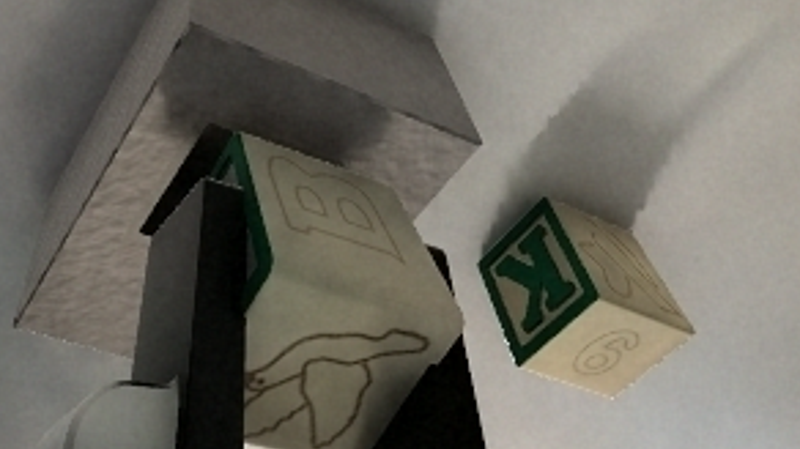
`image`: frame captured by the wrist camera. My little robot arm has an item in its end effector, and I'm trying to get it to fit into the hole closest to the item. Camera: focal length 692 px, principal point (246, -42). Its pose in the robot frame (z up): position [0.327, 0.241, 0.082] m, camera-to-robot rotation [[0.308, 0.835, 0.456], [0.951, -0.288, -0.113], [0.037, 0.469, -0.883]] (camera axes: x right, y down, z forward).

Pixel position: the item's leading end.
(275, 222)

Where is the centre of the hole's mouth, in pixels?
(247, 206)

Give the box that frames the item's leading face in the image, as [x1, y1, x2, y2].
[156, 125, 391, 307]

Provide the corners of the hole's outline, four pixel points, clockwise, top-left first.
(208, 121), (361, 179), (280, 278), (137, 232)

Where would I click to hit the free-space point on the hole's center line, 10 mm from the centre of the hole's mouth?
(249, 250)

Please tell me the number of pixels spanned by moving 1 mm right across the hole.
5.3

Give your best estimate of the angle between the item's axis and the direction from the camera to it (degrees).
43°

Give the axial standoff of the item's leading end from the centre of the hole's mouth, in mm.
10.1 mm

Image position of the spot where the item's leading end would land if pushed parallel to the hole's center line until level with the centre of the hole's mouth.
(271, 178)

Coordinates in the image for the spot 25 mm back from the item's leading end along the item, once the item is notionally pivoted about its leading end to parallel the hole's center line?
(288, 366)

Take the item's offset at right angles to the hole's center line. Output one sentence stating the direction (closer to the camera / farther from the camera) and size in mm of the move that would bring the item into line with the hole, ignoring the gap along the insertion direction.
Move it 6.7 mm farther from the camera.

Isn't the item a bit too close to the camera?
Yes

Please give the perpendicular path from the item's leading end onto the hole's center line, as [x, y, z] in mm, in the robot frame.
[5.3, -6.3, 0.0]

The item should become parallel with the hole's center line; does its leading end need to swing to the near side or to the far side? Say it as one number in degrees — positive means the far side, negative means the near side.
-7

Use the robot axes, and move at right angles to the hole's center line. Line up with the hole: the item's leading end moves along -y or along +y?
-y

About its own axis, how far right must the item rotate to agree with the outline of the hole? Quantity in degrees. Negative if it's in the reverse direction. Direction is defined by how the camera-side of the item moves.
-1

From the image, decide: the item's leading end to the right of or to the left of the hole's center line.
Right

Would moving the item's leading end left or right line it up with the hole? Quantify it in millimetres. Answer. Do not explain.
Left, 4.8 mm

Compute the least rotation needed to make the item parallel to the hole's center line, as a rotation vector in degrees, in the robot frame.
[9, 5, 0]

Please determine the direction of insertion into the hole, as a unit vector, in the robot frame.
[0.00, 0.00, -1.00]

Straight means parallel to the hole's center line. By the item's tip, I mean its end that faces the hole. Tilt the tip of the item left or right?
Right

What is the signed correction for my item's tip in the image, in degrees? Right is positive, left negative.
8°
